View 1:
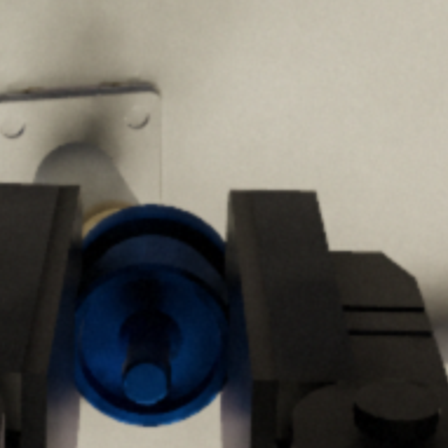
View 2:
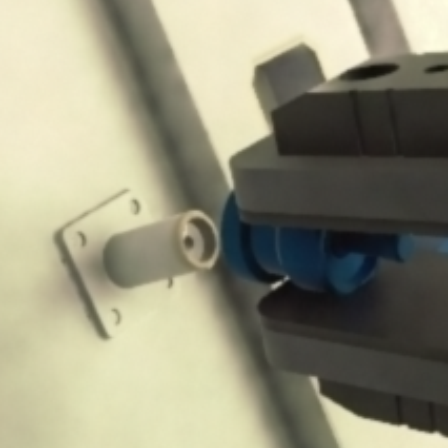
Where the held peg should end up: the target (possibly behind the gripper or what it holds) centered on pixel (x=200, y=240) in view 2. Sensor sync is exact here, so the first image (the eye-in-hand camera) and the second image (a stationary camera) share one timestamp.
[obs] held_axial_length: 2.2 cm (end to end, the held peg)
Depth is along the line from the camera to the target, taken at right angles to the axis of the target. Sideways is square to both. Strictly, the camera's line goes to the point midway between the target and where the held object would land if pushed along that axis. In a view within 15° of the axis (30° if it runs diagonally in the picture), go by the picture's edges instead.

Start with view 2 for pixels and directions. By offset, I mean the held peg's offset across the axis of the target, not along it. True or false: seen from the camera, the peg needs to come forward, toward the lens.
False
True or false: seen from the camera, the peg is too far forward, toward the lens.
True
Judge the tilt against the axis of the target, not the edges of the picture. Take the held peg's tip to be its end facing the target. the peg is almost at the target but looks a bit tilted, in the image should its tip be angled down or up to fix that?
its tip should be angled down.
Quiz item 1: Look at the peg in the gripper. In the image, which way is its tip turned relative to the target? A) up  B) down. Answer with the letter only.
A
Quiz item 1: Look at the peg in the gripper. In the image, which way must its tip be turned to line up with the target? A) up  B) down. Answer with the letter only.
B
